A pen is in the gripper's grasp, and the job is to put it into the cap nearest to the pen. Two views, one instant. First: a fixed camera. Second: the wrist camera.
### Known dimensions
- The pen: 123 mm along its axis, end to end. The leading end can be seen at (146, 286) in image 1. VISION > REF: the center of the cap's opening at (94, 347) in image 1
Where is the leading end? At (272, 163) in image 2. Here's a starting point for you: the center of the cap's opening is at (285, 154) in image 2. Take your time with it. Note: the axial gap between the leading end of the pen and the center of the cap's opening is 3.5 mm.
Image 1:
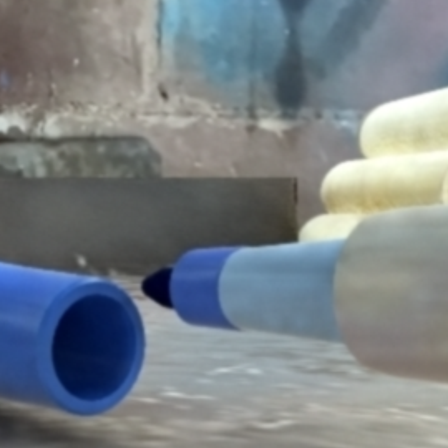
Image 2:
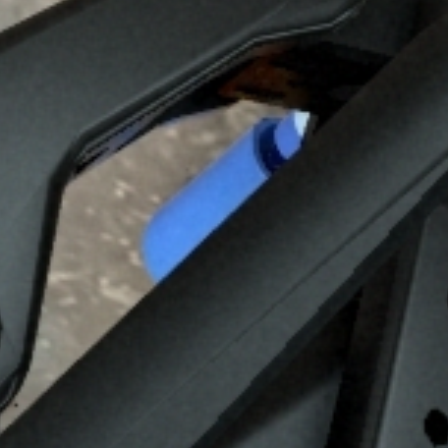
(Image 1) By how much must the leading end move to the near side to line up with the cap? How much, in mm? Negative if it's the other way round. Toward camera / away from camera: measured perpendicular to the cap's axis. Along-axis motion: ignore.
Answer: +3
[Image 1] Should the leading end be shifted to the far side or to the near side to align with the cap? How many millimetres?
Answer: Near side, 3 mm
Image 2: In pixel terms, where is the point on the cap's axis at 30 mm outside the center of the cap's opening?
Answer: (384, 58)
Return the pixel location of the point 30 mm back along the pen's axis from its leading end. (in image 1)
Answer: (418, 293)
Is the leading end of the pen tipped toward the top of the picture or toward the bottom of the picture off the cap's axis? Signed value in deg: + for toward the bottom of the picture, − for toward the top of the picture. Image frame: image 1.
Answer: +3.1
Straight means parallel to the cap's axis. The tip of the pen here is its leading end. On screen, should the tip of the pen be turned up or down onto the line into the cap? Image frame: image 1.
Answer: up
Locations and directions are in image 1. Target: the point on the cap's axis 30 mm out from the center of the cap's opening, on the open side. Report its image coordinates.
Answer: (339, 392)
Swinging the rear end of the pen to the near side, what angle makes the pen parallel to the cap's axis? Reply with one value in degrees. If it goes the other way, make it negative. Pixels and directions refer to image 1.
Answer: +0.8
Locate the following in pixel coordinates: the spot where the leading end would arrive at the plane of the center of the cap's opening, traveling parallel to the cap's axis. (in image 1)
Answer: (123, 284)
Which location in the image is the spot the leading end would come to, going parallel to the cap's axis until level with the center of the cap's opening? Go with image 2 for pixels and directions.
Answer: (260, 174)
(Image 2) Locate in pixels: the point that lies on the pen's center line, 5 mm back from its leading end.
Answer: (287, 148)
